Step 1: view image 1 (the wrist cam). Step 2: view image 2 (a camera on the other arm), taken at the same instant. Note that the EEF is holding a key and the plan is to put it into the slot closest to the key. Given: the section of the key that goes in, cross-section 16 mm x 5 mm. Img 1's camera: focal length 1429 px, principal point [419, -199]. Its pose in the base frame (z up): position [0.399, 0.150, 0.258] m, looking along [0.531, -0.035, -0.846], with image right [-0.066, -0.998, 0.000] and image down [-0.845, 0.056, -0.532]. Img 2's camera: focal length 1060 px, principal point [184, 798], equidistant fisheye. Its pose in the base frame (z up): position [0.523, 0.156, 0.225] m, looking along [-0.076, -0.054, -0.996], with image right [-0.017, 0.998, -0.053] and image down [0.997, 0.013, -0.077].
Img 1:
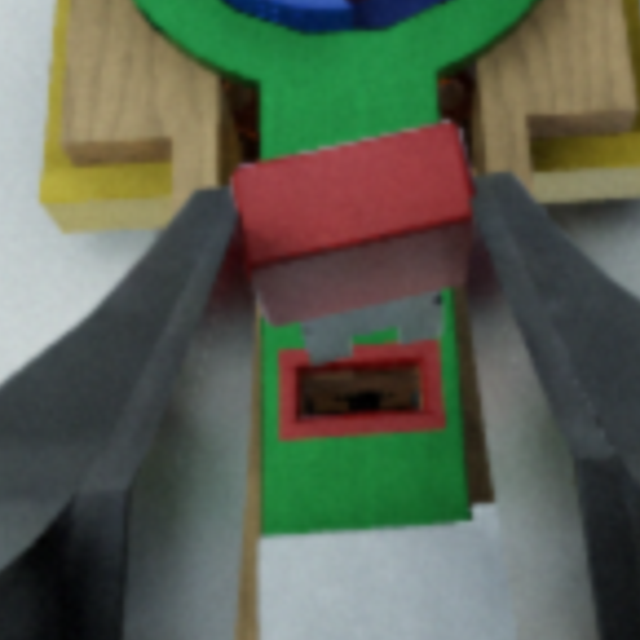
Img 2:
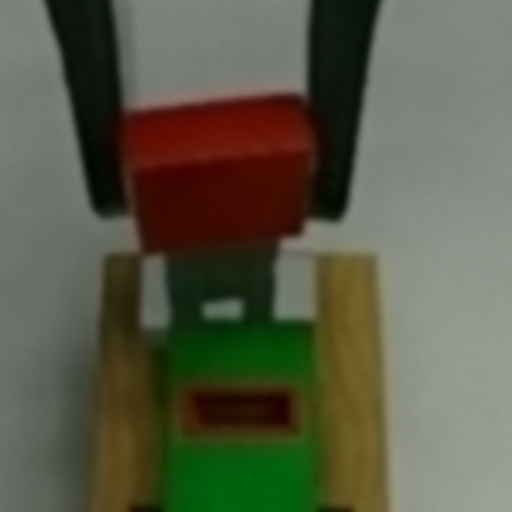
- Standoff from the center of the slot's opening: 32 mm
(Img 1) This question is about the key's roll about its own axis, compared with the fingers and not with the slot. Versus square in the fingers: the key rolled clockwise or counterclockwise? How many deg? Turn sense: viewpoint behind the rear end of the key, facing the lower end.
Counterclockwise, 10 deg
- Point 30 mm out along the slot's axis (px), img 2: [239, 332]
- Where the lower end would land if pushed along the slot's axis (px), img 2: [225, 410]
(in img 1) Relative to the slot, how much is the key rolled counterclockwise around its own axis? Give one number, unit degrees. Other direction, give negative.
9
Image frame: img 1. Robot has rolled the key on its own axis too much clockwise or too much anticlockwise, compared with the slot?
anticlockwise
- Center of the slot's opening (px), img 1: [360, 389]
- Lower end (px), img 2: [221, 325]
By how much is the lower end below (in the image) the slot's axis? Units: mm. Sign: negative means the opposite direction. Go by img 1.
0
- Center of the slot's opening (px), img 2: [240, 410]
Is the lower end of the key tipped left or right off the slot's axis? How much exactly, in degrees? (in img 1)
Right, 1 deg
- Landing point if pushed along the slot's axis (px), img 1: [380, 387]
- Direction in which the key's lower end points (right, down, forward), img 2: [0.05, 0.03, 1.00]
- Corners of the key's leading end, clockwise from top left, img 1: [314, 337], [429, 311], [435, 339], [319, 366]
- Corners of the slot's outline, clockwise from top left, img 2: [193, 394], [287, 395], [288, 426], [193, 425]
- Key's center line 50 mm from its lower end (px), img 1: [355, 198]
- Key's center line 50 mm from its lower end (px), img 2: [215, 136]
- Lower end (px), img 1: [374, 338]
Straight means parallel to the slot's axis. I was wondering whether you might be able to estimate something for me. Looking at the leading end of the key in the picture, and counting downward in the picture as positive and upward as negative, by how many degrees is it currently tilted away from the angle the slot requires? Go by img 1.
+3°
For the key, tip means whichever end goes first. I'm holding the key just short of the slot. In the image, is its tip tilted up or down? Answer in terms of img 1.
Down
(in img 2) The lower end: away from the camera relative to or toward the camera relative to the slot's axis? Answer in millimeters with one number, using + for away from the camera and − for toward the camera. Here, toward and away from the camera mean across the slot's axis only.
0
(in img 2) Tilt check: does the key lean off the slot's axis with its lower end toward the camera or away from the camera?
Away
